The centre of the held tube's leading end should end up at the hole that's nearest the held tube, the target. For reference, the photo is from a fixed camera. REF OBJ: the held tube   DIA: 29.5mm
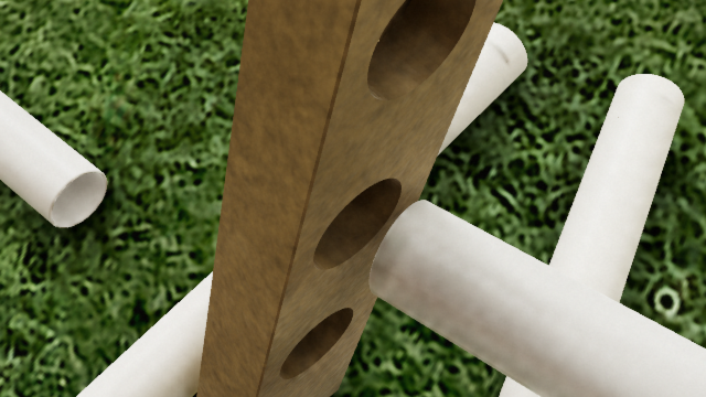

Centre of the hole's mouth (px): (358, 225)
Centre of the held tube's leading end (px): (400, 247)
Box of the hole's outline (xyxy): [313, 178, 401, 269]
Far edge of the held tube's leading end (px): (412, 258)
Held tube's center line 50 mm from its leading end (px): (565, 342)
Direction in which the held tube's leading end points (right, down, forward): [-0.80, -0.44, 0.41]
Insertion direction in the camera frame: [-0.68, -0.63, 0.37]
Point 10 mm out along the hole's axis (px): (386, 251)
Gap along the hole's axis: 5.9 mm
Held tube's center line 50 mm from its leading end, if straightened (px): (540, 378)
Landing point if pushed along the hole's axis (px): (385, 233)
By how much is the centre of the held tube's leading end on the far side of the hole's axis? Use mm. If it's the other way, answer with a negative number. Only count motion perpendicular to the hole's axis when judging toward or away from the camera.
20.1
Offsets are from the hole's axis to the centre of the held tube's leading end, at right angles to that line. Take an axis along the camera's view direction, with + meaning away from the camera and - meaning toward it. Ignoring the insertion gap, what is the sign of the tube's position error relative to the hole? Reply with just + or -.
+
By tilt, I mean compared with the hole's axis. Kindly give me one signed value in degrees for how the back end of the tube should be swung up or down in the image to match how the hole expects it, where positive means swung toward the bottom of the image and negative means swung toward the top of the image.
+13°
